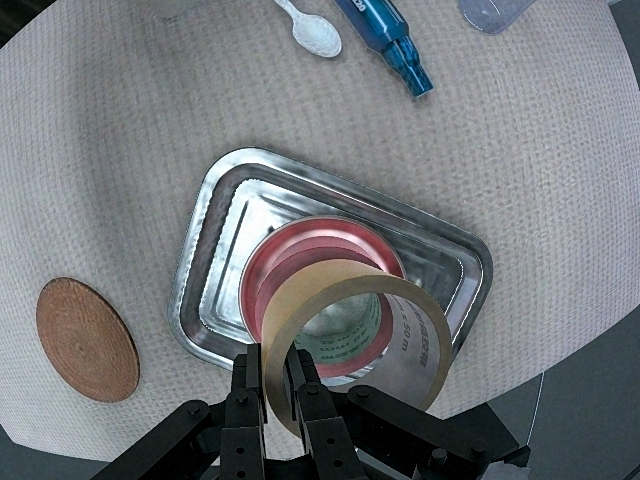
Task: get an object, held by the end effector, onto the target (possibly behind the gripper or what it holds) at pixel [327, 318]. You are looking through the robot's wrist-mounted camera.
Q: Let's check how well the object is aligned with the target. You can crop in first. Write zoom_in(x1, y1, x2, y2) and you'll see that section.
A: zoom_in(200, 170, 510, 480)
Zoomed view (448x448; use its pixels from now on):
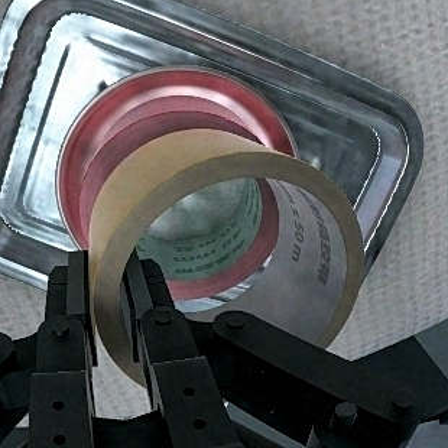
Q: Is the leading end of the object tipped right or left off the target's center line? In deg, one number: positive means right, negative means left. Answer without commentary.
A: -10
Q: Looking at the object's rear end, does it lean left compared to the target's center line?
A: No
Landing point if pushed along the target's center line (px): (192, 211)
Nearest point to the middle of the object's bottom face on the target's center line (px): (187, 238)
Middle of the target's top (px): (184, 214)
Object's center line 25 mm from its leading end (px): (213, 257)
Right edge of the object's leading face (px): (294, 209)
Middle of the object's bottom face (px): (197, 234)
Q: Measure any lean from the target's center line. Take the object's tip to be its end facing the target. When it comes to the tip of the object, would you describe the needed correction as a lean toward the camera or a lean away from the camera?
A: Toward
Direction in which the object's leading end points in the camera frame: [-0.19, -0.06, 0.98]
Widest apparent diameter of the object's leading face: 211 px
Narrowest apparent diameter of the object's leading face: 190 px
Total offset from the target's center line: 4.5 mm
